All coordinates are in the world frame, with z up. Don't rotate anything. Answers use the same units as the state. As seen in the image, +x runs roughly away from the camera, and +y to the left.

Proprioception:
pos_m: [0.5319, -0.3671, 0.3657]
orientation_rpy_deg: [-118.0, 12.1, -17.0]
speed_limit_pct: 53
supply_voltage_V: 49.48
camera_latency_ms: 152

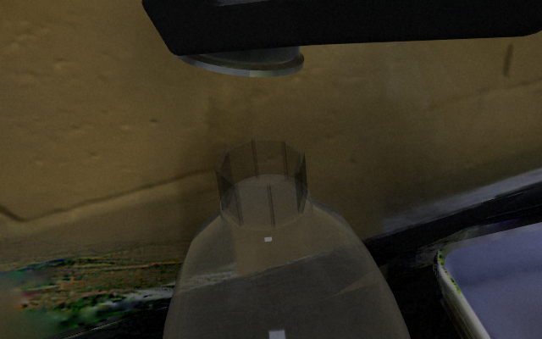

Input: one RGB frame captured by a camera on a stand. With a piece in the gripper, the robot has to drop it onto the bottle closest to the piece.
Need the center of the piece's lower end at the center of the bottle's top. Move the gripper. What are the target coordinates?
[0.5346, -0.3692, 0.3321]
